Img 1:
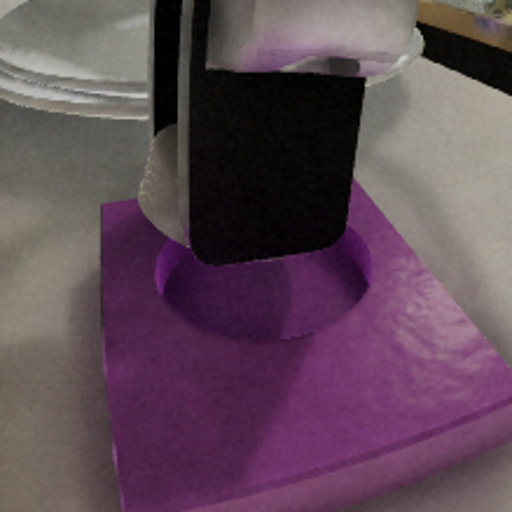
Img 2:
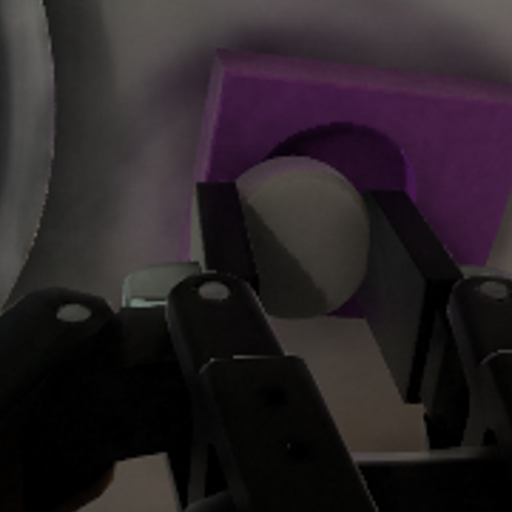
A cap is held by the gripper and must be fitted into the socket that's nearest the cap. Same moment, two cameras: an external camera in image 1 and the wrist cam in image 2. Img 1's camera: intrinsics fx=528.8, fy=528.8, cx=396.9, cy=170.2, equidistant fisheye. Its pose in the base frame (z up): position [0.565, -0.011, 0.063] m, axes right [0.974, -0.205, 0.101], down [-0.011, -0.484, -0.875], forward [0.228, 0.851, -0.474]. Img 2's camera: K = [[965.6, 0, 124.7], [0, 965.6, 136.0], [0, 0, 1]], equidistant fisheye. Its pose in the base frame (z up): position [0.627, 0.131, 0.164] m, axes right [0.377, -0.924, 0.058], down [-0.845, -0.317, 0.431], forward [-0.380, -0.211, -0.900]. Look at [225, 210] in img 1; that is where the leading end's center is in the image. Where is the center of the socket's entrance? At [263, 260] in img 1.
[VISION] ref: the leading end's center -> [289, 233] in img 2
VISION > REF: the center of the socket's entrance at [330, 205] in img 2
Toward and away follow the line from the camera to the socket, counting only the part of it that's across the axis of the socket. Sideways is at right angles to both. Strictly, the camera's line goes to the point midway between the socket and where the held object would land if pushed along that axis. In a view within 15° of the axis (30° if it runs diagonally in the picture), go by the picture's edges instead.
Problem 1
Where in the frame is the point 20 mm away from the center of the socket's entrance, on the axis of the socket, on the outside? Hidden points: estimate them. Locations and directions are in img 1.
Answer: [258, 143]

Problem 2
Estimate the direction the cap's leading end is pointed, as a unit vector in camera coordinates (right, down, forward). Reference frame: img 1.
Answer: [-0.34, 0.89, 0.30]

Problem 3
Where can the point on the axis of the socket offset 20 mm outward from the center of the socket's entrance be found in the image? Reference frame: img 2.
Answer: [358, 263]

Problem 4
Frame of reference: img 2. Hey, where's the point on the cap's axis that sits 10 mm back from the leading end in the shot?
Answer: [302, 247]

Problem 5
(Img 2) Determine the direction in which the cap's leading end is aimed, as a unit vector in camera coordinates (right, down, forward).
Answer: [-0.06, -0.14, 0.99]

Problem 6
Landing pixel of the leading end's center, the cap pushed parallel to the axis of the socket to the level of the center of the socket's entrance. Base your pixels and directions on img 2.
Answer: [284, 220]

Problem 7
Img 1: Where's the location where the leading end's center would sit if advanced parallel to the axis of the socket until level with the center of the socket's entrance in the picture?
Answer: [227, 234]

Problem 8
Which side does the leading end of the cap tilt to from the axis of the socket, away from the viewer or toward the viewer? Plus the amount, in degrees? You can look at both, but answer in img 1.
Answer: Toward, 5 deg

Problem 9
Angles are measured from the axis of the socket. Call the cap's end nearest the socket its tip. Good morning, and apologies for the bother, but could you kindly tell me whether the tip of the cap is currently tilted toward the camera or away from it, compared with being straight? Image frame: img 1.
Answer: Toward

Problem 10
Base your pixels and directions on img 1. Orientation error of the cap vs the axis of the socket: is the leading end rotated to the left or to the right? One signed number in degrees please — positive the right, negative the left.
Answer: -17

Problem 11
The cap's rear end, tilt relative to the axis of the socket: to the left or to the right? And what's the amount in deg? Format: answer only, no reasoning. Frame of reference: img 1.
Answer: Right, 17 deg

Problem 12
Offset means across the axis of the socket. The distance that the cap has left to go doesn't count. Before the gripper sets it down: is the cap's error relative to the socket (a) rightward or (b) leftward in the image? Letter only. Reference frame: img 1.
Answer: b

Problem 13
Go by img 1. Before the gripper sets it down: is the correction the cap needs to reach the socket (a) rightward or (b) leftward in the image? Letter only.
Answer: a

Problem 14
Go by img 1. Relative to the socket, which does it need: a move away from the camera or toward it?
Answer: toward

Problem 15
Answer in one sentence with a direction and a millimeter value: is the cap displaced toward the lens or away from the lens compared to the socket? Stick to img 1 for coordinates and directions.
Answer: It is displaced 7 mm away from the lens.

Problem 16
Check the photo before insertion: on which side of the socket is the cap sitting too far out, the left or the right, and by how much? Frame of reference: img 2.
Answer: The left, 9 mm

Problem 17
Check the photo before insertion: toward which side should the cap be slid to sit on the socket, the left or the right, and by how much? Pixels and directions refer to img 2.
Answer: The right, 9 mm
